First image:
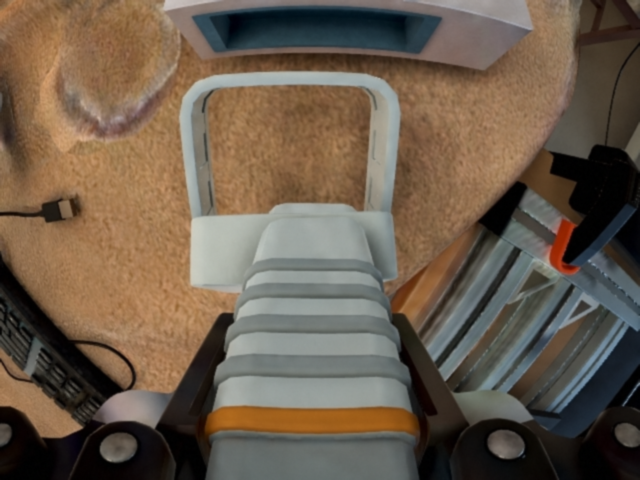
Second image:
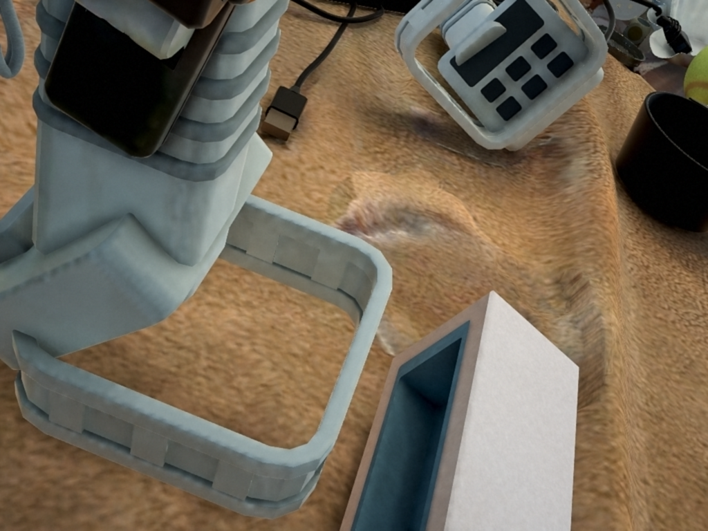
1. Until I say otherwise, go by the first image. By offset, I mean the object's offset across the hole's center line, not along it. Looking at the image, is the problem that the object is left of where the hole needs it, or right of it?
It's left of it.

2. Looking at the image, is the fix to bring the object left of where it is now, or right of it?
The fix is to bring it right.

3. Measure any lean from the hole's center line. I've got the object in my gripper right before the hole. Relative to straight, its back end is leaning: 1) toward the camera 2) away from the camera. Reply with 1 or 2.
2

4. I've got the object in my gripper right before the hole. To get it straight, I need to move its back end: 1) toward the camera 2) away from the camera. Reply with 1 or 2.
1

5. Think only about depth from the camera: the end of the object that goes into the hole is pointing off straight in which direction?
Toward the camera
